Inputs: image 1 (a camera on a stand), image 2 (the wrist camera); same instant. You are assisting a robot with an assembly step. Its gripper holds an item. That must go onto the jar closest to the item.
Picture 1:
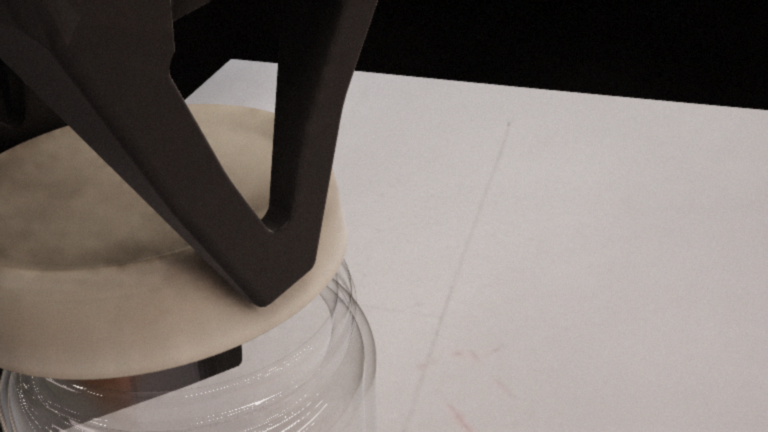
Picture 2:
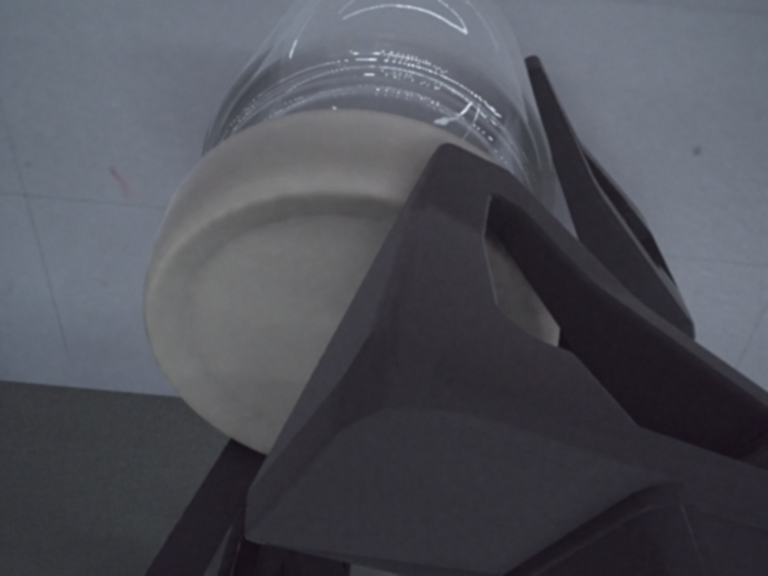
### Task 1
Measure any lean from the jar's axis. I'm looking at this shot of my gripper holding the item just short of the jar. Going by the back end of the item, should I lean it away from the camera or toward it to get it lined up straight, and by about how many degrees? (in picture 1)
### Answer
Toward the camera, 3.0°

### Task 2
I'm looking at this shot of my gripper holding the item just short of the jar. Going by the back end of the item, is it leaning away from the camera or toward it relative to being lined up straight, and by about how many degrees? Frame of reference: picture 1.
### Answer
Away from the camera, 3.0°

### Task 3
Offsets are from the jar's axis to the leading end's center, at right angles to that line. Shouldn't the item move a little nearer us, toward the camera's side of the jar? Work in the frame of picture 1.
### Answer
Yes

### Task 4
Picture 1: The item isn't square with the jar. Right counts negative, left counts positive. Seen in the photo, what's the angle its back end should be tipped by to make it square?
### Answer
-4.0°

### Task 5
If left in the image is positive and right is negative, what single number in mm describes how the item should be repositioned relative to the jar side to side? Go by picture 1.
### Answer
-5.0 mm

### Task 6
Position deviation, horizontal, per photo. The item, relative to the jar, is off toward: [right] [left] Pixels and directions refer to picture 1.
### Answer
Left

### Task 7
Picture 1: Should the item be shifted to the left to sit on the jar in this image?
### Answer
No
